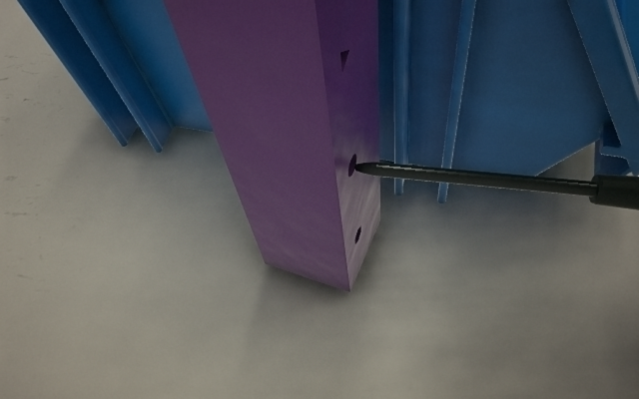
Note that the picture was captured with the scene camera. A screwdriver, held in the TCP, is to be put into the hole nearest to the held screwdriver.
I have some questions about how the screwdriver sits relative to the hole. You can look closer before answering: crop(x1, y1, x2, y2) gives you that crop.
crop(330, 100, 470, 240)
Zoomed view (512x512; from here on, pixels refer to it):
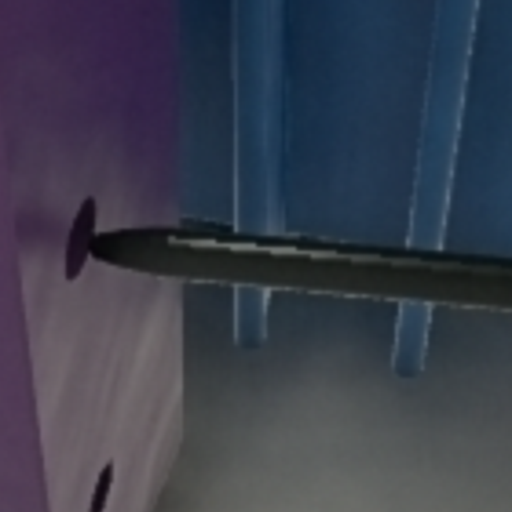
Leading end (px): [88, 245]
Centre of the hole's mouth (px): [80, 238]
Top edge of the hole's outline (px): [92, 196]
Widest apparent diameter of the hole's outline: 88 px
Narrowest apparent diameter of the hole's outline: 24 px
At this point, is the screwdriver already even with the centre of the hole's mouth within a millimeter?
Yes
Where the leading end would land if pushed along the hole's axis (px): [80, 243]
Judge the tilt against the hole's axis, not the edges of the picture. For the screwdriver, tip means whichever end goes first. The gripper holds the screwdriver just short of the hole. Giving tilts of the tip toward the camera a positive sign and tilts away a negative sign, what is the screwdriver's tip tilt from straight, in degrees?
+8°
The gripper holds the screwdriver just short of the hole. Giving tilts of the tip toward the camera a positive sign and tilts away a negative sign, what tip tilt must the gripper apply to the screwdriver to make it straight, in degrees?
-8°
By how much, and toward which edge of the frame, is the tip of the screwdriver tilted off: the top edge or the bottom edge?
9° toward the bottom edge
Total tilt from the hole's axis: 12°
